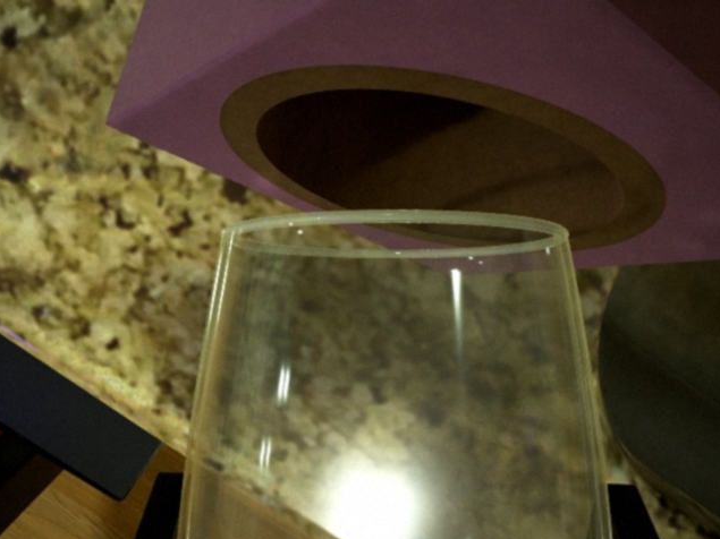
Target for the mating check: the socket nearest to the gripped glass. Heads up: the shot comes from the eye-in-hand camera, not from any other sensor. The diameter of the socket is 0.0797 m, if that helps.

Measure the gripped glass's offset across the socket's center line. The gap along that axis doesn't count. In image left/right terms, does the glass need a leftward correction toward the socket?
No

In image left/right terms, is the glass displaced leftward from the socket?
Yes

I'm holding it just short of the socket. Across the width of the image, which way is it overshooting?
To the left.

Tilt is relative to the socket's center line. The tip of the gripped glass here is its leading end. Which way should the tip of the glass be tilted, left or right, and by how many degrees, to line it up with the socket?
Right, 13 degrees

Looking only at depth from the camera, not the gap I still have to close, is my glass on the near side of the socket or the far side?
It's on the near side.

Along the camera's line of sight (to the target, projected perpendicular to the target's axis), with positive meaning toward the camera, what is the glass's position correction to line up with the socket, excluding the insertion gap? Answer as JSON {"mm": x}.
{"mm": -10}

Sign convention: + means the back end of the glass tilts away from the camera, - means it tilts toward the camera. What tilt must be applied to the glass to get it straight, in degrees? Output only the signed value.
-10

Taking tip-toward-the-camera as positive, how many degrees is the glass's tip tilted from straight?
10 degrees

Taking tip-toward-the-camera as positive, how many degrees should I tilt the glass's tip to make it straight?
-10 degrees
